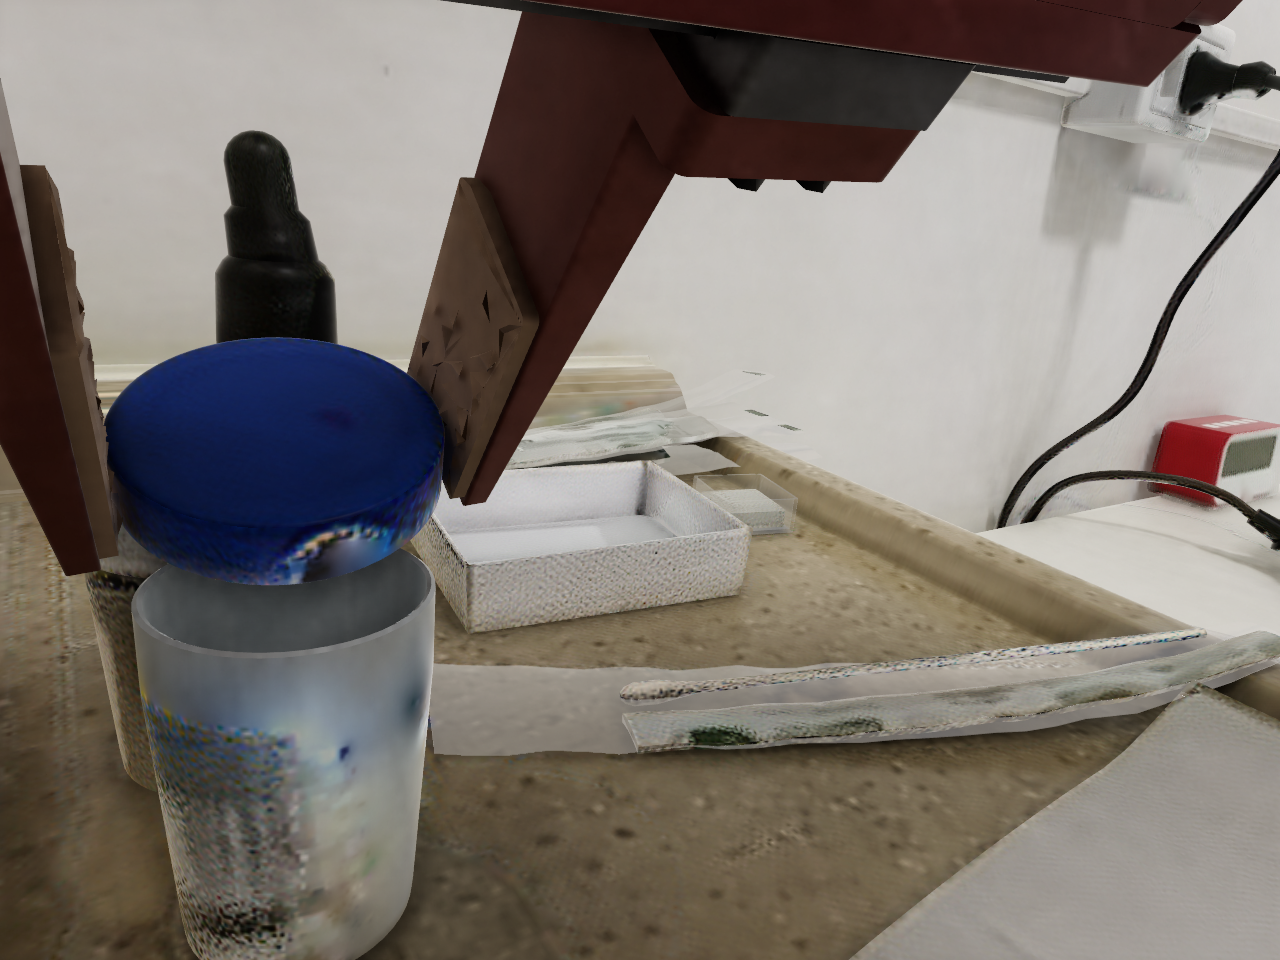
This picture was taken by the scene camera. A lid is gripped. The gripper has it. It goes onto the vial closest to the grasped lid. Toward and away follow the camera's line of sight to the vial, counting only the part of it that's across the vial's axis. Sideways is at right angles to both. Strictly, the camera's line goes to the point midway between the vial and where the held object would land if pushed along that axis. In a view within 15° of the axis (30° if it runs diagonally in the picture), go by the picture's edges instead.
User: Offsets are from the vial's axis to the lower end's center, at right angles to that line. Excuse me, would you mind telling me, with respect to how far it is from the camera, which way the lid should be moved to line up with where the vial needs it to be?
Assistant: Nearer the camera
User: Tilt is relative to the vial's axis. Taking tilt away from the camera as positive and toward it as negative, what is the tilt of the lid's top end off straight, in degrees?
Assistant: -22°
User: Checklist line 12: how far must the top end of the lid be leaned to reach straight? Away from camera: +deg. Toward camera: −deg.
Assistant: 22°
